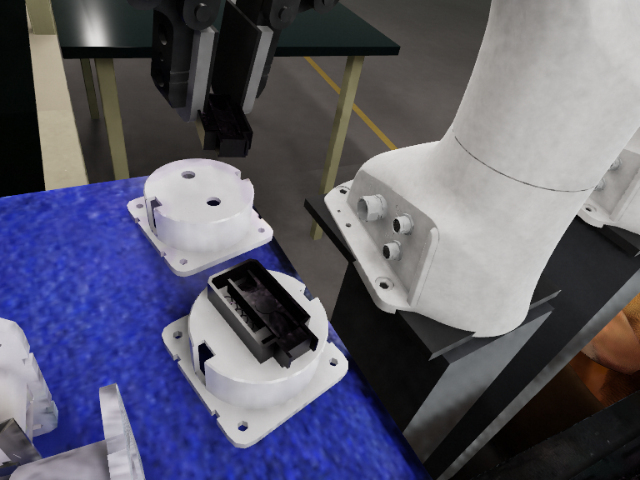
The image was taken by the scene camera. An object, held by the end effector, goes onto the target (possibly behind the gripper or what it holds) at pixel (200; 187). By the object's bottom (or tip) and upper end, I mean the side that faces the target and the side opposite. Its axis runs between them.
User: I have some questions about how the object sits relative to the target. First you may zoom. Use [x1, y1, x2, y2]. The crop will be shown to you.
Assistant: [30, 30, 320, 320]
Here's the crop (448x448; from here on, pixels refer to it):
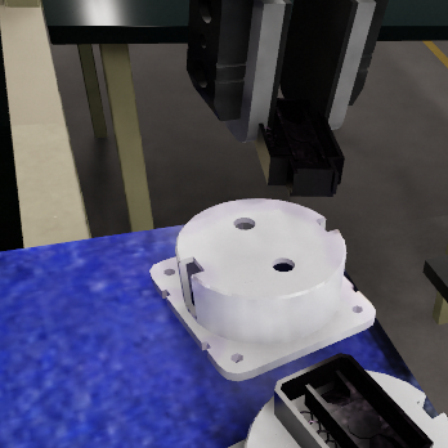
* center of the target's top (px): (263, 243)
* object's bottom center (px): (294, 158)
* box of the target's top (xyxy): [175, 198, 347, 297]
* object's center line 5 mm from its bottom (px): (296, 140)
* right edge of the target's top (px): (346, 246)
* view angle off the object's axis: 60°
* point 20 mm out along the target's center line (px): (262, 174)
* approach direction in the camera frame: [-0.17, 0.72, 0.67]
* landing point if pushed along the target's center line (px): (293, 218)
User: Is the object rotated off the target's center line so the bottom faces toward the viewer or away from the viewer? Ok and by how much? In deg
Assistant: 0°
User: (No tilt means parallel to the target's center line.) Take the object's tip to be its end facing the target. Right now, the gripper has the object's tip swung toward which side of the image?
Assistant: Left
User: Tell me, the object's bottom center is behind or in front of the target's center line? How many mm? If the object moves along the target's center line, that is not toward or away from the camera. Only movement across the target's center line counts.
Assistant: behind, 11.6 mm
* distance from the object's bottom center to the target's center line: 13.8 mm
